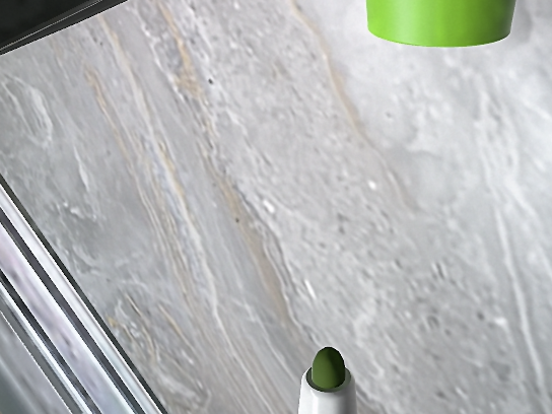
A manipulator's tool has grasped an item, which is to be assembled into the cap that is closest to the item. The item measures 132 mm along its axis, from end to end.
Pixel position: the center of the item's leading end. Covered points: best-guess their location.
(328, 349)
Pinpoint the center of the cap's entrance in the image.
(438, 29)
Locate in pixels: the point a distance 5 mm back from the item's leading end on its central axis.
(328, 400)
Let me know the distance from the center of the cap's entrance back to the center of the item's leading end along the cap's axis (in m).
0.021 m
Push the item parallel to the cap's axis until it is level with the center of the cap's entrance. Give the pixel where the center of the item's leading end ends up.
(327, 72)
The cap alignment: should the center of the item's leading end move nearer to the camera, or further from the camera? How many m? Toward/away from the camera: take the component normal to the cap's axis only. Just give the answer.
Further, 0.012 m
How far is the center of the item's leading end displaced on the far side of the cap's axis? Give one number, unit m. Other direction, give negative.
-0.012
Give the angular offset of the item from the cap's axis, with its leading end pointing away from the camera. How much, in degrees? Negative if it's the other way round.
-2
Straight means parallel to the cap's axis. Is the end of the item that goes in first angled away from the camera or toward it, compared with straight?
toward
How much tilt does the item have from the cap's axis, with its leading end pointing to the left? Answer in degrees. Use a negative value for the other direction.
-1
